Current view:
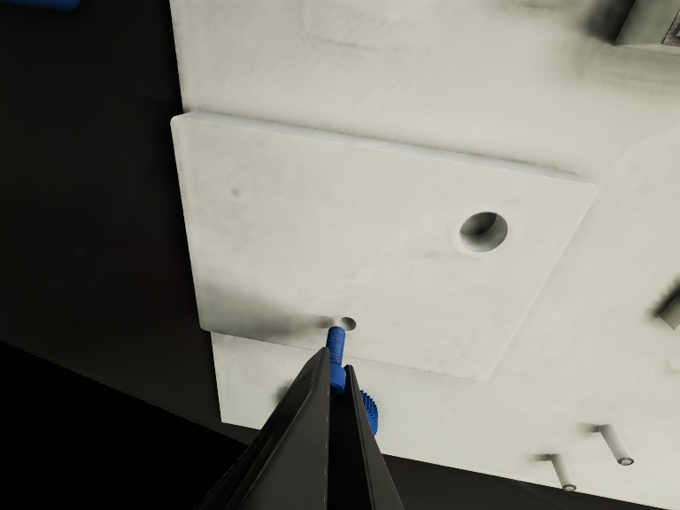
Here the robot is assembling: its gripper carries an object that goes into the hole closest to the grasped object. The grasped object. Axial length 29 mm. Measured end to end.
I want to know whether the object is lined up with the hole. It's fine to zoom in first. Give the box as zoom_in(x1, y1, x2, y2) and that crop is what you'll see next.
zoom_in(290, 290, 390, 390)
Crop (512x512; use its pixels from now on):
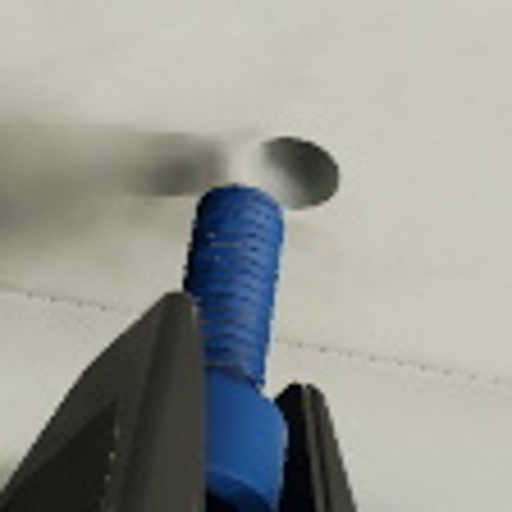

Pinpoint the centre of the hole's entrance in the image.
[291, 175]

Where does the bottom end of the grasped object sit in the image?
[240, 214]

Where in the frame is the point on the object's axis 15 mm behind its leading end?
[217, 359]

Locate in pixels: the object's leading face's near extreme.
[245, 185]

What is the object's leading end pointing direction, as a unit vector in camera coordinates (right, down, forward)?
[0.12, -0.61, 0.78]

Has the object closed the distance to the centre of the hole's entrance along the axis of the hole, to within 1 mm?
no

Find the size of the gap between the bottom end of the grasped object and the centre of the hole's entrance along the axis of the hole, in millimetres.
6.2

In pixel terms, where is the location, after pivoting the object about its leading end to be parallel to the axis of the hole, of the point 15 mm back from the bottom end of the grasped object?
[217, 346]

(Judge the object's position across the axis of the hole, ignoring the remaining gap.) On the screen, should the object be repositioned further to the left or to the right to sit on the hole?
It should be repositioned further to the right.

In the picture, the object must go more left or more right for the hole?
More right

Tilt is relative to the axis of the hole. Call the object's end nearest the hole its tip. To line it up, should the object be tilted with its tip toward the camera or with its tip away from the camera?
Tilt it 6° with its tip away from the camera.
